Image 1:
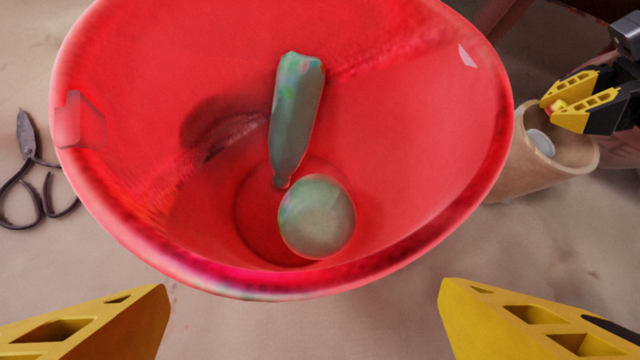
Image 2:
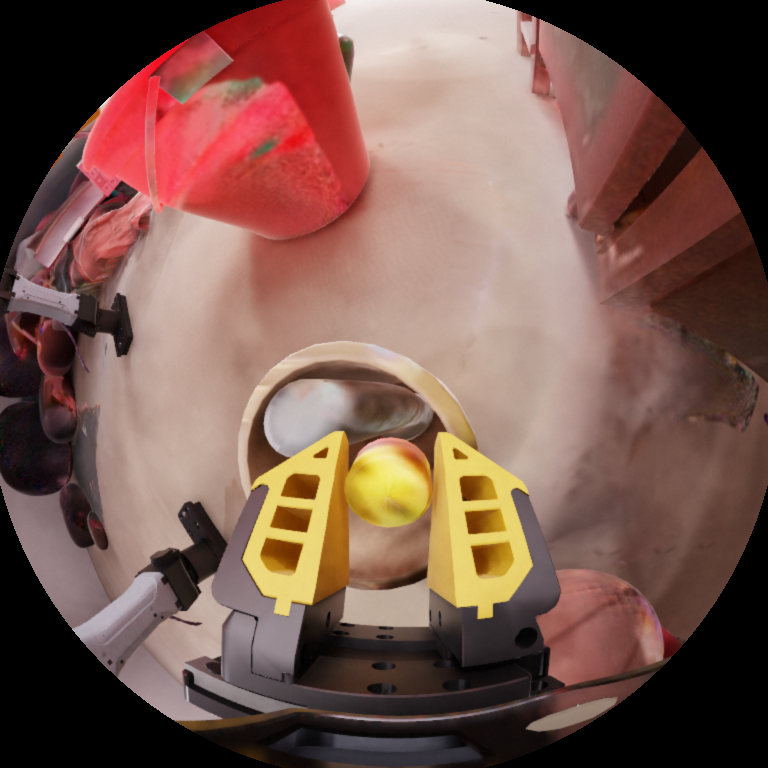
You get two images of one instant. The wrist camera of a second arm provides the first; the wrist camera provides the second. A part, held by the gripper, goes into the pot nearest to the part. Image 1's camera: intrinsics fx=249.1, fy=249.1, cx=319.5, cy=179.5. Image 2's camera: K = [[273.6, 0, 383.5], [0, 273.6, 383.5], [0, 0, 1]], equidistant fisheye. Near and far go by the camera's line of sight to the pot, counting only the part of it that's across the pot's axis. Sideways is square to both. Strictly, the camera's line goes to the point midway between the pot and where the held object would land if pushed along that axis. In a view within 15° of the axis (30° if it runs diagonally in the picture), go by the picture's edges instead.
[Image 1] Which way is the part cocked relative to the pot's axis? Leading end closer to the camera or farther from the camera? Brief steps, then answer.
If it were straight, the part would be seen about 62° from end-on
It's seen about 75° from end-on
Its tail end leans 75 - 62 = 13° farther from the camera, so its leading end points closer to the camera
Answer: Closer
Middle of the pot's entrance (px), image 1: (558, 133)
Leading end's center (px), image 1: (553, 114)
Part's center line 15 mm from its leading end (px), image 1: (564, 107)
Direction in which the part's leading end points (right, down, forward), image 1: [-0.33, 0.50, 0.80]
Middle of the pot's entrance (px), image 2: (336, 484)
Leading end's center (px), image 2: (391, 473)
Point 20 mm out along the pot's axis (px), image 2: (314, 500)
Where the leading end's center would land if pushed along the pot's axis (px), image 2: (395, 469)
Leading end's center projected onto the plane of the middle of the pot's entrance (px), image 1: (549, 117)
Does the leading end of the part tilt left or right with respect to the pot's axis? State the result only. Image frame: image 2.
Left
